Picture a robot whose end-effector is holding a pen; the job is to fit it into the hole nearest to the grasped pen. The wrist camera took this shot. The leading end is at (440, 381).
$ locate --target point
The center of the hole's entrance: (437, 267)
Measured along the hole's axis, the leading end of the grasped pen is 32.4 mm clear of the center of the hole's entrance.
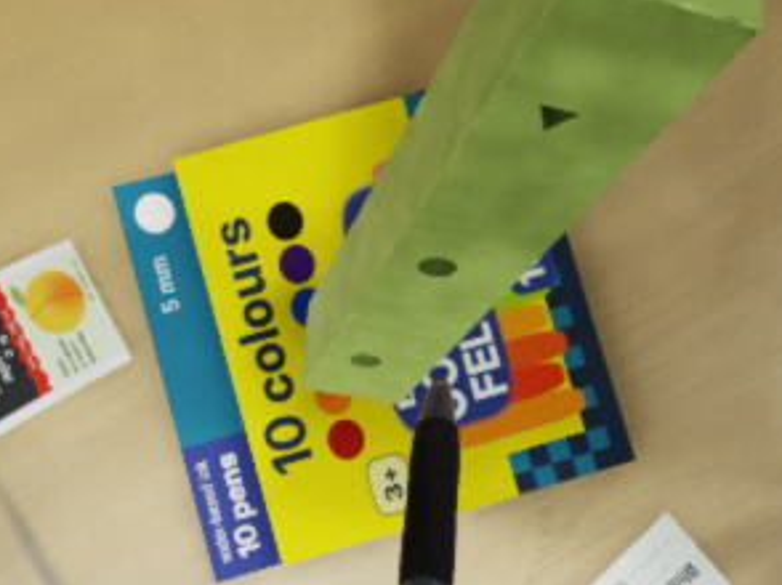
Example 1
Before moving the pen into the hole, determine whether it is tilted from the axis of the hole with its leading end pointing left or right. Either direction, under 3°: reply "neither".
neither

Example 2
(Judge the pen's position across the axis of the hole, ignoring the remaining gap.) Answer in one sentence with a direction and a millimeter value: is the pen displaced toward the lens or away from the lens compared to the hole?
It is displaced 5.6 mm toward the lens.

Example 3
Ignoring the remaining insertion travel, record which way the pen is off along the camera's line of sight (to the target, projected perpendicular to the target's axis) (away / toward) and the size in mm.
Toward, 5.6 mm

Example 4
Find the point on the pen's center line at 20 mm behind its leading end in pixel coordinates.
(435, 452)

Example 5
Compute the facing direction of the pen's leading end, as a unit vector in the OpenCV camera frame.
[0.09, -0.76, 0.64]

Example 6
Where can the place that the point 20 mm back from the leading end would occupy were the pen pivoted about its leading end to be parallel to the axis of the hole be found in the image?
(436, 465)

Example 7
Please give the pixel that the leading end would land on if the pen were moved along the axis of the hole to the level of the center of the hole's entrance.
(446, 256)

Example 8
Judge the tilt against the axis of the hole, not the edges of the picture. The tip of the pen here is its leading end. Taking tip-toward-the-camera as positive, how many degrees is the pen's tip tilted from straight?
-18 degrees

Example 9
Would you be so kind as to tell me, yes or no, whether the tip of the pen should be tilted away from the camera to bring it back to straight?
No
